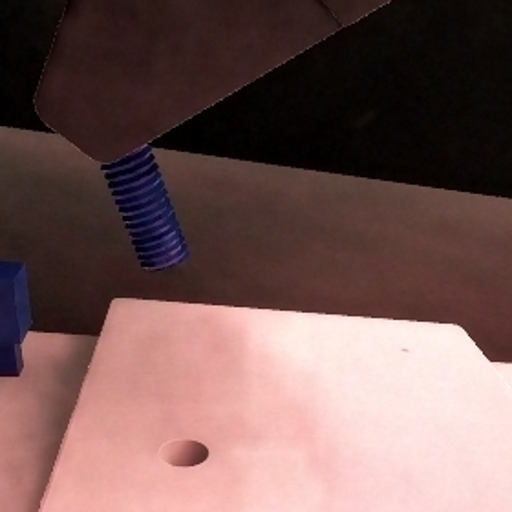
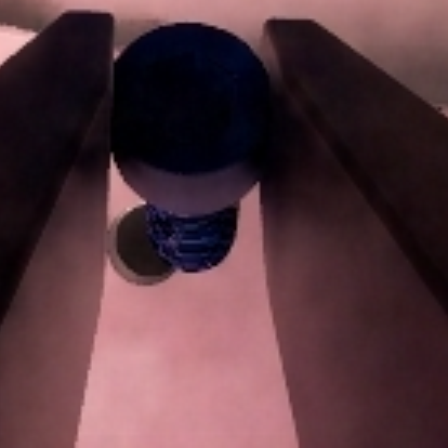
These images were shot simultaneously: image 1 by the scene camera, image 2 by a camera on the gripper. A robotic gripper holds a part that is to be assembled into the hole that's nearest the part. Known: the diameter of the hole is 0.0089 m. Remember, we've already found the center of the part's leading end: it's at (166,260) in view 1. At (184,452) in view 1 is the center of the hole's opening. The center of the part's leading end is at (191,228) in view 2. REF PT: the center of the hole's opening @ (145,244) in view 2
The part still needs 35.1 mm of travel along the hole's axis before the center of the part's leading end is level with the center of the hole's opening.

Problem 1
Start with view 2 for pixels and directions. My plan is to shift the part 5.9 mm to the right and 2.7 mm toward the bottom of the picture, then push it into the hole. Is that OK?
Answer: No. That move goes the wrong way. Swing the part's tail end 22° toward the bottom of the picture, pivoting on its leading end. Shift the part 5.9 mm to the left and 2.7 mm toward the bottom of the picture. Then slide it straight in.
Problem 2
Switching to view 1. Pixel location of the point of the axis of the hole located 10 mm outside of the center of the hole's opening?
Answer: (185,407)
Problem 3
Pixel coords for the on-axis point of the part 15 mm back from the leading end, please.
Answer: (127,168)
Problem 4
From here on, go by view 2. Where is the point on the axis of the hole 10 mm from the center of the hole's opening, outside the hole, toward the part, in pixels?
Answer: (141,248)
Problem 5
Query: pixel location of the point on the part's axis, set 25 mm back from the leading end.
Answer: (190,109)
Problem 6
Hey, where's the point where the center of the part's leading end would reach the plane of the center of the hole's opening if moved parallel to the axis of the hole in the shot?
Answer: (194,220)
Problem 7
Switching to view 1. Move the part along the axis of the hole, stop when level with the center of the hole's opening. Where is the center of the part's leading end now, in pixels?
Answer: (165,436)
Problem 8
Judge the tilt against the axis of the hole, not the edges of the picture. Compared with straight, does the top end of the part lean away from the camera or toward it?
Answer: toward
